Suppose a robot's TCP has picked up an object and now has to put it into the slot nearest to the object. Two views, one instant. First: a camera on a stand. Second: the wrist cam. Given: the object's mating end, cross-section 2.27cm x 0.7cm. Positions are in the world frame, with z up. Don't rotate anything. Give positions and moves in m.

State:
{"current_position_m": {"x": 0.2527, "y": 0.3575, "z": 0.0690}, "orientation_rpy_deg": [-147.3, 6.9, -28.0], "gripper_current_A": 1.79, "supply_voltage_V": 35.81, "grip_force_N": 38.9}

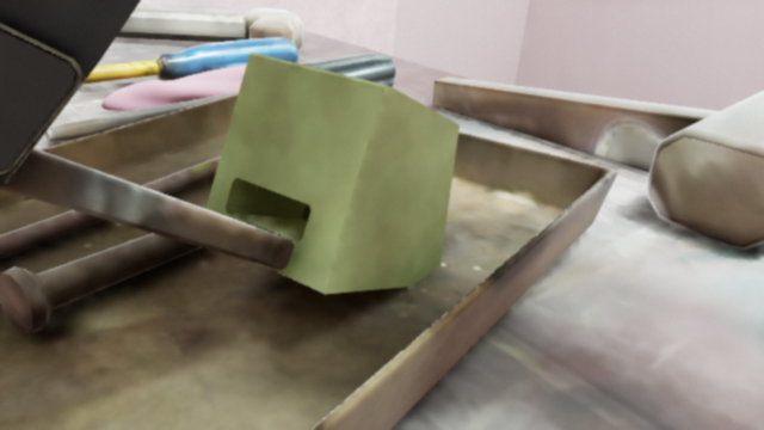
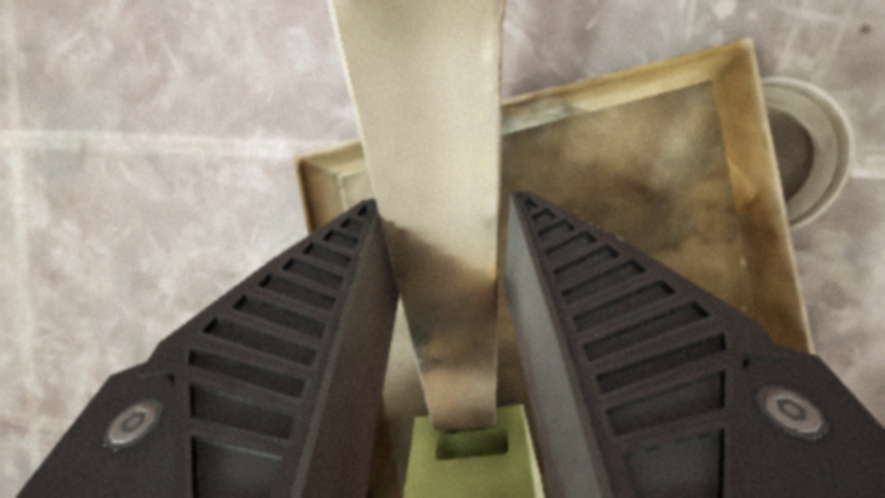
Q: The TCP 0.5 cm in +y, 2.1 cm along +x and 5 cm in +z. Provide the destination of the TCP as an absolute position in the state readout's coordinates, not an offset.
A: {"x": 0.2737, "y": 0.3625, "z": 0.1190}
